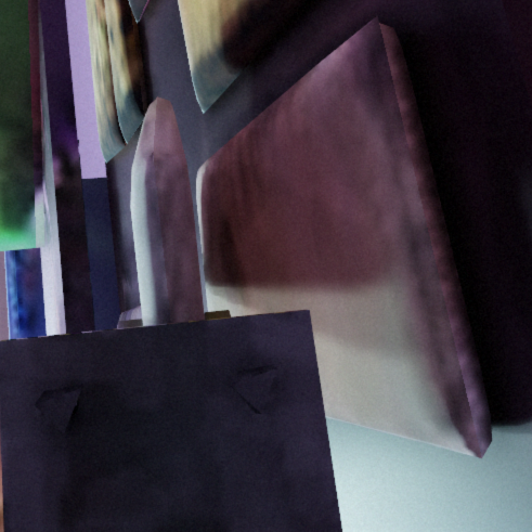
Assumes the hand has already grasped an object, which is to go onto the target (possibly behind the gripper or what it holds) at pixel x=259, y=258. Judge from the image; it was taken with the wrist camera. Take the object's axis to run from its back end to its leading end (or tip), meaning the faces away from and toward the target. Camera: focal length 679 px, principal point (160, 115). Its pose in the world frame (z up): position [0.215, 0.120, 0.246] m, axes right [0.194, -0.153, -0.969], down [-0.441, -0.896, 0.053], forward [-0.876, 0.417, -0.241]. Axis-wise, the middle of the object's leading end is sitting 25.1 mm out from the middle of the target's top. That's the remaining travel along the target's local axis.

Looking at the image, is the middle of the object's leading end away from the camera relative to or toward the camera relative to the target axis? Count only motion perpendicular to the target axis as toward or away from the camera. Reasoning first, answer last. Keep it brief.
Leading end at (194, 263), target at (259, 258)
Gap along the axis ≈ 25.1 mm
Pushed straight on, it lands at (268, 255)
Its miss has a component of 9.3 px toward the camera
Scale that way ≈ 1.13 px/mm
Offset = 9.3 / 1.13 = 8.2 mm
Answer: Toward

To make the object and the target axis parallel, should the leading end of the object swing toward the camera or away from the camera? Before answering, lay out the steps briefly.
Leading end at (194, 263)
10 mm back along its center line: (162, 267)
If it were straight, that would be at (163, 267)
The difference has a component of 1.9 px away from the camera
At about 0.73 px/mm, that's 1.9 / 0.73 = 2.6 mm
Its back end leans asin(2.6 / 10) = 15° that way, so its leading end points toward the camera
Answer: Away

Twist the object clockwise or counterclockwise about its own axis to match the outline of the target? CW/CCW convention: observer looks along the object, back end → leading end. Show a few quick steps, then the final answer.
Across its leading end, its midline runs from (179, 117) to (208, 404)
Matched to the target, that would run from (178, 122) to (211, 423)
So it's rolled about 21° clockwise
Answer: Counterclockwise

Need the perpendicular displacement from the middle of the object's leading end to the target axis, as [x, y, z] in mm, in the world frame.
[-8.1, 1.1, 0.0]

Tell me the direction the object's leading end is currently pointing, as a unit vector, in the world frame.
[0.25, -0.06, -0.97]

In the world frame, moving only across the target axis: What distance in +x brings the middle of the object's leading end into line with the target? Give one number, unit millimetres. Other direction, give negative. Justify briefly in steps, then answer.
Move down in the image ≈ 0.6 mm, along [-0.22, -0.98, 0.00]
Move away from the camera ≈ 8.2 mm, along [-0.98, 0.22, 0.00]
x: 0.6 × -0.22 + 8.2 × -0.98 = -8.2 mm
Answer: -8.2

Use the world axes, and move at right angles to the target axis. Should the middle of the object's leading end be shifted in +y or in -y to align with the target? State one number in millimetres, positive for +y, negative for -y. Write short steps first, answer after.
Move down in the image ≈ 0.6 mm, along [-0.22, -0.98, 0.00]
Move away from the camera ≈ 8.2 mm, along [-0.98, 0.22, 0.00]
y: 0.6 × -0.98 + 8.2 × 0.22 = 1.2 mm
Answer: 1.2

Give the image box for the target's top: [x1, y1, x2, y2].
[196, 88, 385, 404]

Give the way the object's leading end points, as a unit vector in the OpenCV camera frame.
[0.99, -0.10, -0.01]

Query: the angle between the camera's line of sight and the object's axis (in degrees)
89°

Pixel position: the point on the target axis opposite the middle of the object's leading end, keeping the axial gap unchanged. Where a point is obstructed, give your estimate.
(187, 266)
